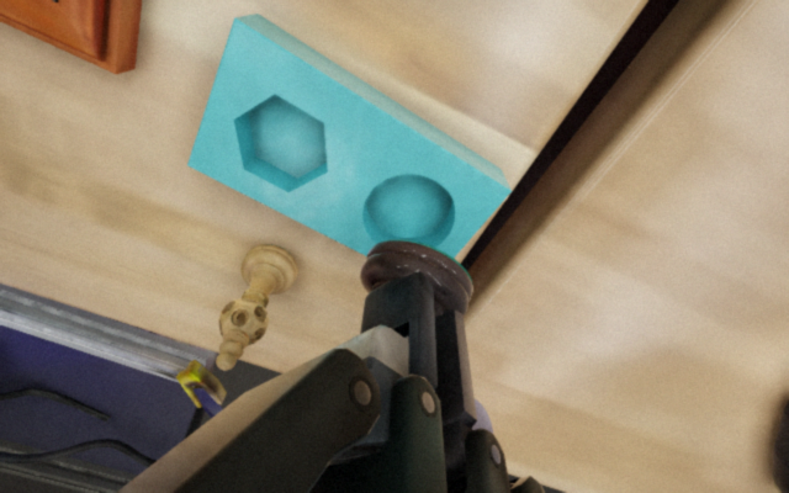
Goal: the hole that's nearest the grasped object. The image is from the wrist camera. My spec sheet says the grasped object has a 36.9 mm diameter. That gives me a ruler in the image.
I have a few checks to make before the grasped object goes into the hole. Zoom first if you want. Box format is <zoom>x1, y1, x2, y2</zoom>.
<zoom>270, 50, 560, 340</zoom>
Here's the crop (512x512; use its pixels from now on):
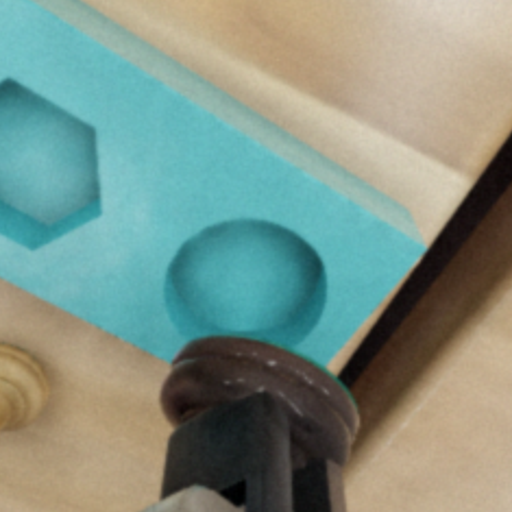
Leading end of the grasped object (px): x=266, y=390
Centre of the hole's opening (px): x=245, y=294
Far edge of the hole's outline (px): x=246, y=362
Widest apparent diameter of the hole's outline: 163 px
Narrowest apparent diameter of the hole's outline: 142 px
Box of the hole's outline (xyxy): [164, 218, 326, 361]
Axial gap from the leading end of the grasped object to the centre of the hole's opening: 42.7 mm

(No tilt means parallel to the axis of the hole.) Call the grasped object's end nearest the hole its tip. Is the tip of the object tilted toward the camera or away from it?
toward

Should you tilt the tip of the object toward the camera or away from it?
away

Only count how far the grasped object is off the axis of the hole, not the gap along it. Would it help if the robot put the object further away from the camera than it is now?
Yes

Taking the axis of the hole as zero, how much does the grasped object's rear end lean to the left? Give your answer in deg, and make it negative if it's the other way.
+21

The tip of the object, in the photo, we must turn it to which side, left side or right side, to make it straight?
left
